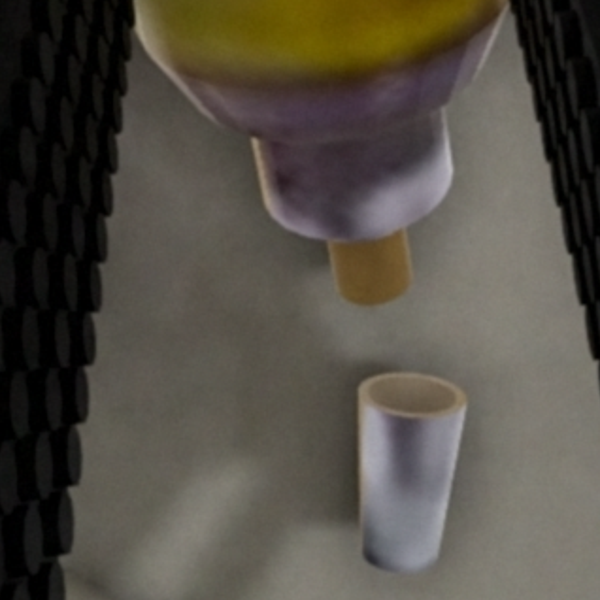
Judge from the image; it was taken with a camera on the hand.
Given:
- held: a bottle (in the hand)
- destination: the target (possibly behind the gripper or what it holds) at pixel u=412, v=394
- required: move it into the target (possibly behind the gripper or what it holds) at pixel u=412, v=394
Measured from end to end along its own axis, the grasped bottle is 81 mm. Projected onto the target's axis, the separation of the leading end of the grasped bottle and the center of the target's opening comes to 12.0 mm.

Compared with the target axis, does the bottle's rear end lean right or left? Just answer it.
left

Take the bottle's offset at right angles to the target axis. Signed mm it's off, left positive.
4.6 mm

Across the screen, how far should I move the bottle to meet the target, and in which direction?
4.6 mm to the right

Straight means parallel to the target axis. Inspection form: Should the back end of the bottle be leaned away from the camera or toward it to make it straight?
The back end should be leaned 22° away from the camera.

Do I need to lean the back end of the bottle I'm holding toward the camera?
No.

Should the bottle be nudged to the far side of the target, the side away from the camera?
Yes

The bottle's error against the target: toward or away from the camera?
Toward
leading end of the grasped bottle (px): (374, 279)
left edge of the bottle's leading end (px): (335, 281)
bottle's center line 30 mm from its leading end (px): (329, 6)
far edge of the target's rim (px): (413, 377)
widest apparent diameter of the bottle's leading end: 78 px
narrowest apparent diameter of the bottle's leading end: 50 px
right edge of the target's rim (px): (456, 399)
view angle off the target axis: 67°
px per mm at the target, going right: 10.2
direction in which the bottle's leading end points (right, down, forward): [0.13, 0.88, 0.46]
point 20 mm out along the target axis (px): (429, 196)
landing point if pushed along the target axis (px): (364, 399)
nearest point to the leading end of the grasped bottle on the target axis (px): (422, 276)
